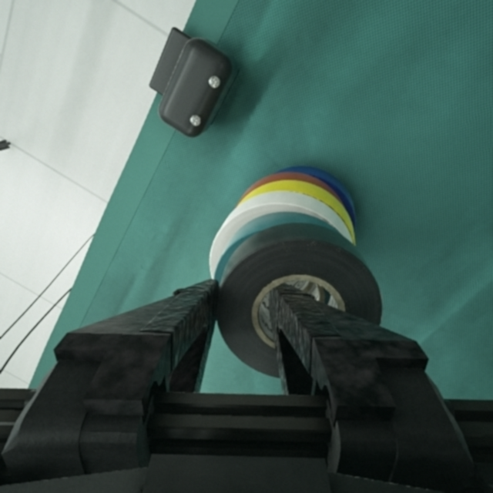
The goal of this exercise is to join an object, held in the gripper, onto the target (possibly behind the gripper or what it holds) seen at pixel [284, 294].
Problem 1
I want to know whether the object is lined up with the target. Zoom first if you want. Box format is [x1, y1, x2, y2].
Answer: [190, 110, 490, 410]
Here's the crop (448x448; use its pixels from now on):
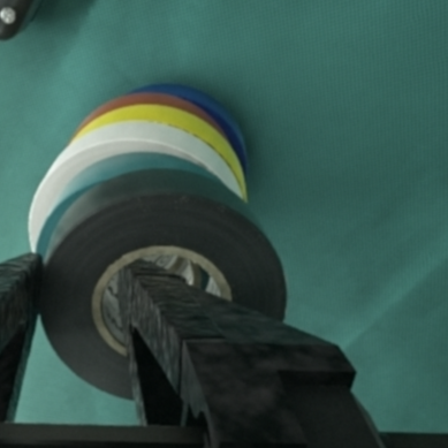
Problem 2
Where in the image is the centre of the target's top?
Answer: (140,276)
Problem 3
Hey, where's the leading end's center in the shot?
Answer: (156,272)
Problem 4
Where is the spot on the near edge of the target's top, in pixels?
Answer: (157,174)
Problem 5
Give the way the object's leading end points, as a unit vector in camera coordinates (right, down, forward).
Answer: [0.05, -0.39, 0.92]
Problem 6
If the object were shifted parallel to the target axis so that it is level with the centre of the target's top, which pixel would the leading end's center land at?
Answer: (158,259)
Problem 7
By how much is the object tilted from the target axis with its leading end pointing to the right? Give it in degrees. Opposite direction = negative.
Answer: -8
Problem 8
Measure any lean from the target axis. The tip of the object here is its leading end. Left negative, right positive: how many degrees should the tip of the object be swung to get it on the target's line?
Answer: 8°
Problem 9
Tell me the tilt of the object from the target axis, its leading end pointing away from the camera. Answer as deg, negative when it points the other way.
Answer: 5
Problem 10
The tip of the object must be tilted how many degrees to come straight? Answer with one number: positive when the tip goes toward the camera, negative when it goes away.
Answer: +5°
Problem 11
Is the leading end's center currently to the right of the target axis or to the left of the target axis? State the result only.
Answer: right
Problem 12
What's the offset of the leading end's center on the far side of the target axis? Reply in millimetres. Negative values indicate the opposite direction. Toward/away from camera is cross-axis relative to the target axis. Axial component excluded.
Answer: -7.2
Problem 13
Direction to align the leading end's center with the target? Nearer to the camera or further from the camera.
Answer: further
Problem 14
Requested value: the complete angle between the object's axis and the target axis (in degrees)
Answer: 9
